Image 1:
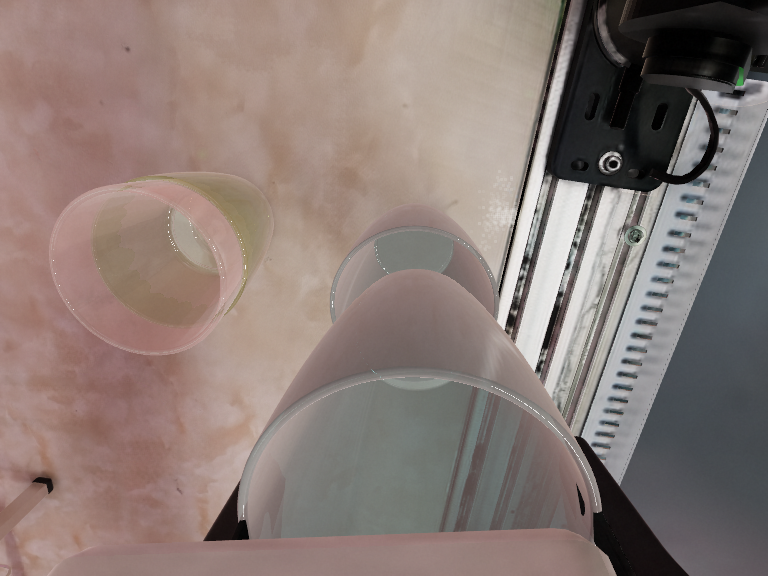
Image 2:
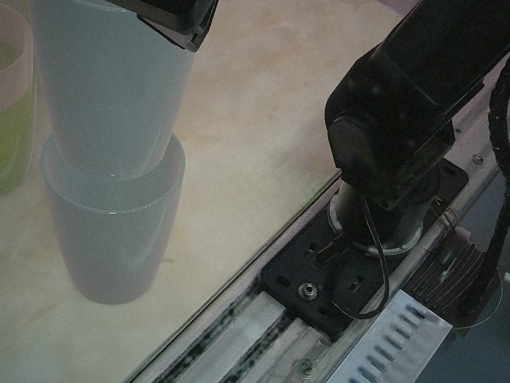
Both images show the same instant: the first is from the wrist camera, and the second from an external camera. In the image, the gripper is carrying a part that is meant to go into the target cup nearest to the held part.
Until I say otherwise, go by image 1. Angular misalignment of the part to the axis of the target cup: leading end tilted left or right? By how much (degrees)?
0 degrees

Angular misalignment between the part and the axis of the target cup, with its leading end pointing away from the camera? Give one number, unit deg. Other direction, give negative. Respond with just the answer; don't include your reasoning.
+3

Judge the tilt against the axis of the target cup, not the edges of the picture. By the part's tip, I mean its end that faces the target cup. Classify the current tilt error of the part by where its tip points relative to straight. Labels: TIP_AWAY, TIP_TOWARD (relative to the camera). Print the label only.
TIP_AWAY

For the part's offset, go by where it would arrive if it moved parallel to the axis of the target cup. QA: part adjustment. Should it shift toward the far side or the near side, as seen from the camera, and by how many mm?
Near side, 3.9 mm

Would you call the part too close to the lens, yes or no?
No

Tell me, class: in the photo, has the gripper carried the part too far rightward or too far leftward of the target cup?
It has carried it too far rightward.

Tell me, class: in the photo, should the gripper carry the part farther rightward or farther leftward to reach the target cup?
It should carry it farther leftward.
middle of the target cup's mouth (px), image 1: [413, 309]
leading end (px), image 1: [415, 330]
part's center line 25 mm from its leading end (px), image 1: [415, 355]
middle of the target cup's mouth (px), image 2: [114, 157]
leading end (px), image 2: [111, 143]
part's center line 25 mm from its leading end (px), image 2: [113, 109]
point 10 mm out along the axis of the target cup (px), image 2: [114, 145]
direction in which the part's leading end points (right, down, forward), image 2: [-0.17, 0.67, 0.73]
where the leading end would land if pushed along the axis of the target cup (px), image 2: [111, 162]
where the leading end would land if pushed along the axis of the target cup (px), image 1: [415, 316]

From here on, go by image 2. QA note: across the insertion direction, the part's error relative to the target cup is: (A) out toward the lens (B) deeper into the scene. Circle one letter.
A

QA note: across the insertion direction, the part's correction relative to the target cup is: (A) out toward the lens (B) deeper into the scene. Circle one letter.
B

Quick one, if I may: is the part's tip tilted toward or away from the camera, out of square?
Toward
